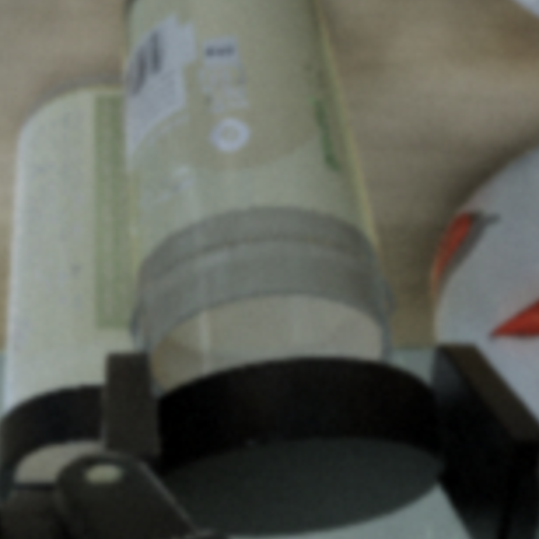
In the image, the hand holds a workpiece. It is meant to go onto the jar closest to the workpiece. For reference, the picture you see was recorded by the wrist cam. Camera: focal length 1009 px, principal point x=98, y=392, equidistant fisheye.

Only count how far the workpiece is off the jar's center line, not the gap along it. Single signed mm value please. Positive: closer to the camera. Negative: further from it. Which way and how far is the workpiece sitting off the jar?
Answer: 4
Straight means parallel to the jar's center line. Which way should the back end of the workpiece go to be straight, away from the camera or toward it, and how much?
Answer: Toward the camera, 5.1 degrees.
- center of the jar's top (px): x=267, y=363
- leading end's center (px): x=285, y=424
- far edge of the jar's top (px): x=275, y=423
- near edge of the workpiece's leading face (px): x=278, y=358
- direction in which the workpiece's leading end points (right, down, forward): [-0.03, -0.91, 0.42]
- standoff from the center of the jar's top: 15 mm
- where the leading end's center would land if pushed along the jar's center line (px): x=277, y=351
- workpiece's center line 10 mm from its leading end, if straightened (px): x=291, y=476
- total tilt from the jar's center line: 5.1 degrees
